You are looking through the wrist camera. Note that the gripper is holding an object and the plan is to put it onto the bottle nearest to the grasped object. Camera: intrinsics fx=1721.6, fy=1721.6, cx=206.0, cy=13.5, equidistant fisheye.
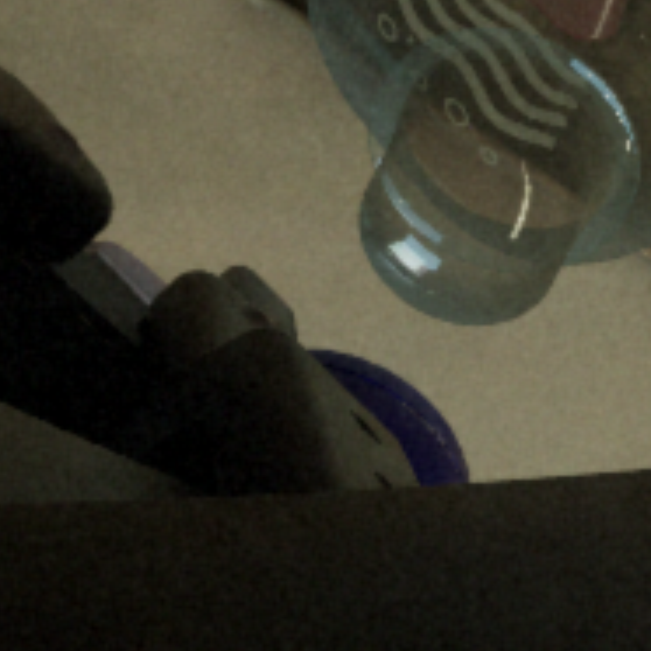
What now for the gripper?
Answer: Swing the object's back end 12.3° away from the viewer, pivoting on its leading end. Shift the object 3.7 mm toward the viewer. Then guide it straight on.
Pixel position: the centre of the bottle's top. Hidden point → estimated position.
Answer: (457, 240)
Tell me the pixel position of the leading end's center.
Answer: (325, 478)
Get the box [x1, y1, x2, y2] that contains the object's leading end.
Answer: [182, 343, 474, 602]
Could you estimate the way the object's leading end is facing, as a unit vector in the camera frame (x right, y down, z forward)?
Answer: [0.32, -0.27, 0.91]
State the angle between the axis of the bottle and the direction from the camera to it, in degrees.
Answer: 37.8°
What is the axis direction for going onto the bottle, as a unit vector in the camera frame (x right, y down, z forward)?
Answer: [0.40, -0.44, 0.80]
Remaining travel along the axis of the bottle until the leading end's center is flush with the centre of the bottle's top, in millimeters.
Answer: 37.1 mm
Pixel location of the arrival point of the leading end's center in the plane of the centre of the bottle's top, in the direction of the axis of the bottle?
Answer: (442, 262)
